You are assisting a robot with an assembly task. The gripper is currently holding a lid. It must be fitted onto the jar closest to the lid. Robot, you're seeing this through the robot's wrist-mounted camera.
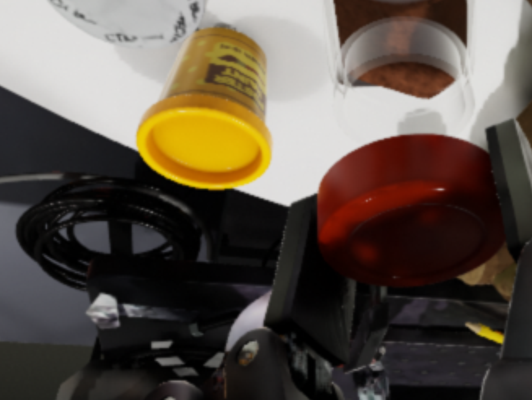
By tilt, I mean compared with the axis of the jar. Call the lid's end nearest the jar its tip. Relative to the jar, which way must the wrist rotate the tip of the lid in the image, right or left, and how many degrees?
Right, 3 degrees

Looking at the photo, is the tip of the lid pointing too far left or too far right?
It's pointing too far left.
